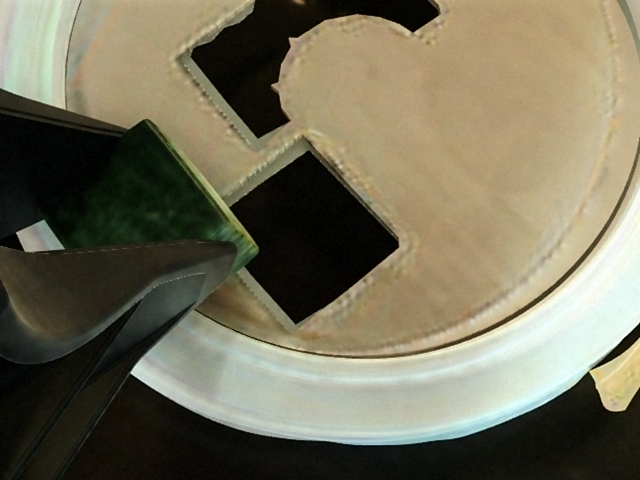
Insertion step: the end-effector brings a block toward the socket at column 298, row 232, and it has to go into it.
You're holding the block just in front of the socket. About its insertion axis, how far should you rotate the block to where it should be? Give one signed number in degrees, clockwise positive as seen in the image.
-3°
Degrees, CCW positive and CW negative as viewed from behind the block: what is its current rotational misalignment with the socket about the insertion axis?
-3°
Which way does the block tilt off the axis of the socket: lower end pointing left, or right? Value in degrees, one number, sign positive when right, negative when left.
+10
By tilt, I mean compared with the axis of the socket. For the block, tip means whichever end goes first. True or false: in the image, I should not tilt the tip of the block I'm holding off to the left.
False
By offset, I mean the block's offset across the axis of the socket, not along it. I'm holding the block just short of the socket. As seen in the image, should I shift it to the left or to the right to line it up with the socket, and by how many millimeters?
To the right, 28.5 mm
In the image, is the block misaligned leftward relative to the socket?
Yes
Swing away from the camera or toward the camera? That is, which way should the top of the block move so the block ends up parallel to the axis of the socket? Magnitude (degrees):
away, 4 deg
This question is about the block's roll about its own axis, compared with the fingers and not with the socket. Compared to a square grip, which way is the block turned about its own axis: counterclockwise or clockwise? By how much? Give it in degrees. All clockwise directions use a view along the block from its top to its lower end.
clockwise, 2 deg
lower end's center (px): (173, 243)
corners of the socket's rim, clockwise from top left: (192, 221), (302, 133), (404, 243), (293, 337)
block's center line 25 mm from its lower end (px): (137, 219)
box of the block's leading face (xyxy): [85, 153, 264, 335]
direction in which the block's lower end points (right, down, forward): [0.15, 0.20, 0.97]
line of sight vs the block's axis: 20 deg
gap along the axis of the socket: 9.3 mm
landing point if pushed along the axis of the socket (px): (178, 255)
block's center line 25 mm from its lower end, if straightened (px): (158, 206)
